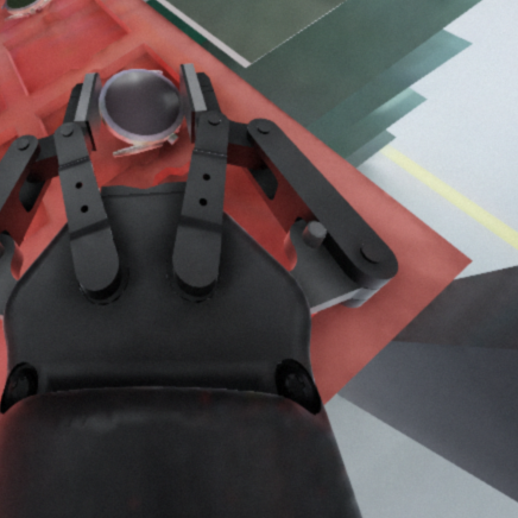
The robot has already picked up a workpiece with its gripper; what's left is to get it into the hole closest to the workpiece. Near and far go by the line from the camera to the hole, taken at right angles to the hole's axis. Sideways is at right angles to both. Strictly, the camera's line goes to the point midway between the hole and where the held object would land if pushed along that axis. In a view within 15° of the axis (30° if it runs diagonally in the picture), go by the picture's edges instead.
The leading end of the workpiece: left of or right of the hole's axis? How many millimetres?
Right, 12.2 mm

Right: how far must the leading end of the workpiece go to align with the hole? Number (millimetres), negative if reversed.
-12.2

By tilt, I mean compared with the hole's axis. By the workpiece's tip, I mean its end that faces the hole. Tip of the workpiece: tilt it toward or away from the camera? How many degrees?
Toward, 9°

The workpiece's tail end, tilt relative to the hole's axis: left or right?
Right

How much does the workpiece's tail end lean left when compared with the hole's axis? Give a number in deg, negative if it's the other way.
-19

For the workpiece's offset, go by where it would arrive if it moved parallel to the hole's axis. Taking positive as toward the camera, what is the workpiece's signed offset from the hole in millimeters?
+16.6 mm

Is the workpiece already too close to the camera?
Yes
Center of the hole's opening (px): (115, 109)
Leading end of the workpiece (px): (139, 111)
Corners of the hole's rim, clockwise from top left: (31, 107), (141, 39), (219, 112), (79, 211)
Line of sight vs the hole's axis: 36°
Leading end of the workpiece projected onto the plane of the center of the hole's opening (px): (143, 122)
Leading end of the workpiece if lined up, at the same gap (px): (110, 99)
